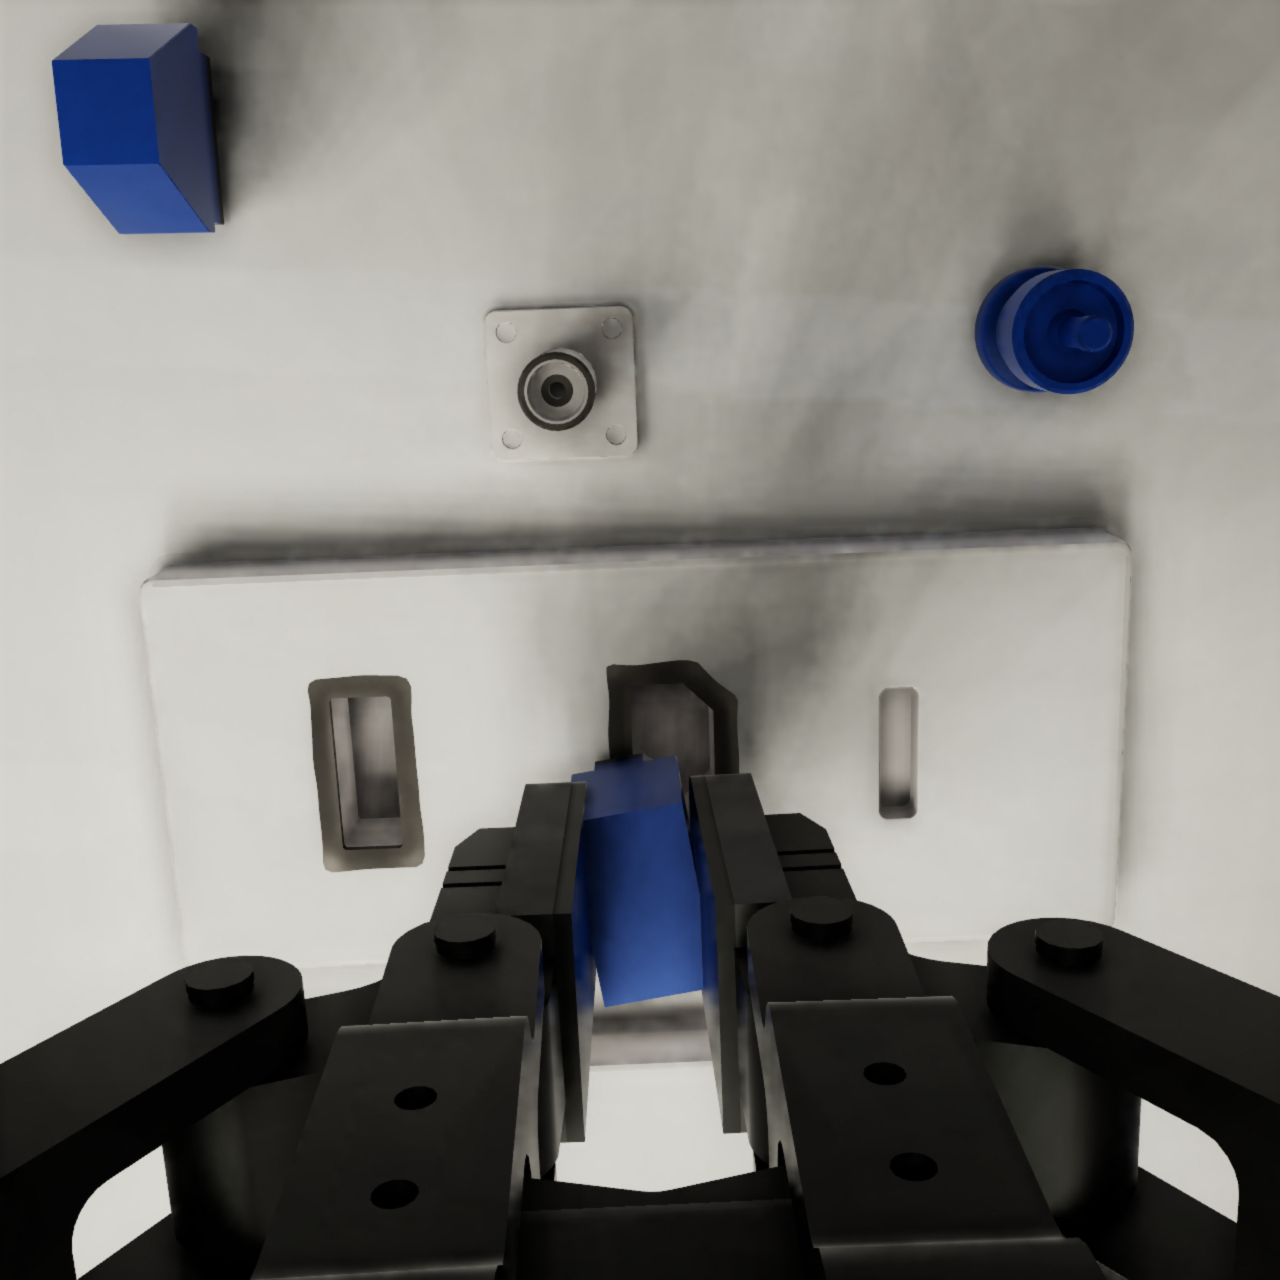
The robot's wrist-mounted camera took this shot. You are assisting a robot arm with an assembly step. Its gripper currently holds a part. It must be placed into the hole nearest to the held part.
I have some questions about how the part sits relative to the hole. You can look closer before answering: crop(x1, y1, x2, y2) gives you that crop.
crop(370, 590, 870, 1090)
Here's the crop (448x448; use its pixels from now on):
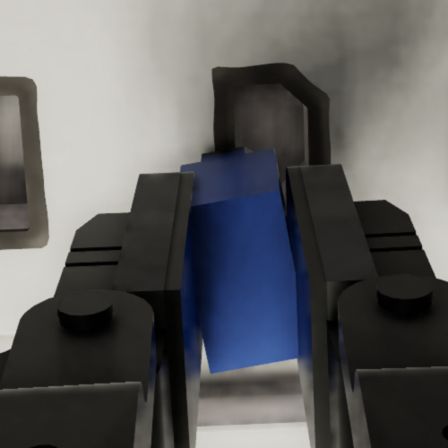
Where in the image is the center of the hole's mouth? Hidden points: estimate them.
(271, 150)
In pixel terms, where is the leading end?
(241, 205)
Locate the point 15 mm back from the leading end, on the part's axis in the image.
(243, 246)
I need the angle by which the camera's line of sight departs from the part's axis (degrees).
20
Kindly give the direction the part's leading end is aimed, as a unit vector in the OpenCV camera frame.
[-0.01, -0.22, 0.98]
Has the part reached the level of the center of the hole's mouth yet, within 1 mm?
yes
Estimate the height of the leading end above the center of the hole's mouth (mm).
0.7
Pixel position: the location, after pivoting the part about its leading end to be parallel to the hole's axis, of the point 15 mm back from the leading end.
(243, 248)
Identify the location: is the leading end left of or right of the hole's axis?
left
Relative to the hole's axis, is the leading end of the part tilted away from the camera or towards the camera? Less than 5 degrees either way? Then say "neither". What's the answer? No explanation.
neither
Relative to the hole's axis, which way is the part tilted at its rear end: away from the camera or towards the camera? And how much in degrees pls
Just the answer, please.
1 degree towards
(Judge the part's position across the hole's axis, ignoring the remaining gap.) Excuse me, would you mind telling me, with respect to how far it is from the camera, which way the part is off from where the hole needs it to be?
Too far from the camera
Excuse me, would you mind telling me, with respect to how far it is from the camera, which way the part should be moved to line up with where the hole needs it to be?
Nearer the camera
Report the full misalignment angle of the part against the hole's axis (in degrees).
1
